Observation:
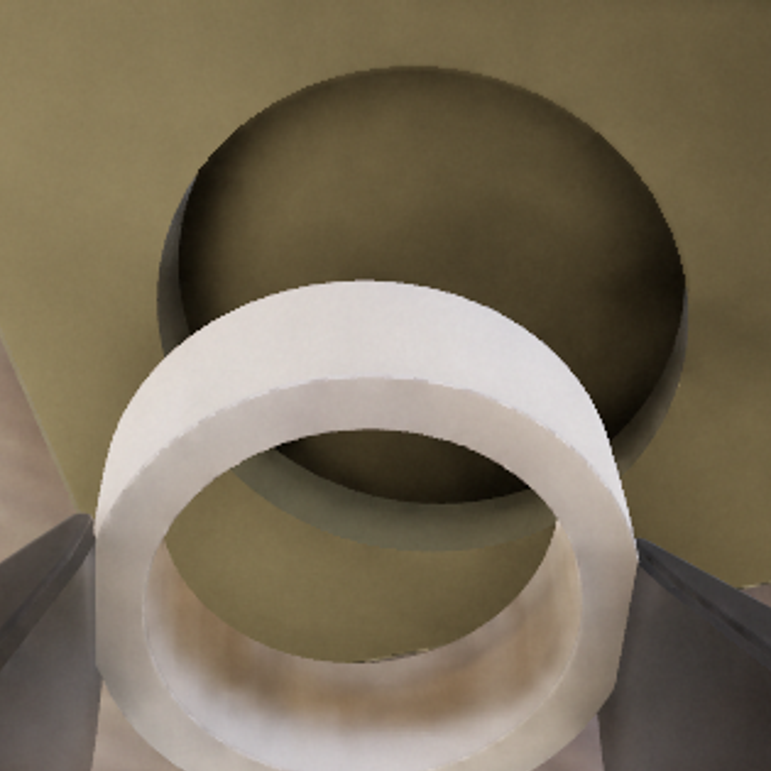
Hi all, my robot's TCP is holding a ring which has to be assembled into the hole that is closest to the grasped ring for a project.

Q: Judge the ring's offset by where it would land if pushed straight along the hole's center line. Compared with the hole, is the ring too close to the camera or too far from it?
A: Too far
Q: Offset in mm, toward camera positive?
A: -9.4 mm
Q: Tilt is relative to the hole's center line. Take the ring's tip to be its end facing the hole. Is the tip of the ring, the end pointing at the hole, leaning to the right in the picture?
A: No
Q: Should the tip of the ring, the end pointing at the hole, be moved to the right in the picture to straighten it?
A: Yes
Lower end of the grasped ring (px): [359, 505]
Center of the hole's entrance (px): [418, 325]
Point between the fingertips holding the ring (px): [343, 566]
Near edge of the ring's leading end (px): [414, 280]
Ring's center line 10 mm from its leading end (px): [363, 577]
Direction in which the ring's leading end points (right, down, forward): [-0.04, -0.52, 0.85]
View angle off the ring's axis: 34°
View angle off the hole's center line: 25°
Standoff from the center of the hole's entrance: 16.5 mm
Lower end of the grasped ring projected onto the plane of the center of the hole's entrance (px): [382, 414]
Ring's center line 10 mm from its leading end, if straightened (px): [344, 569]
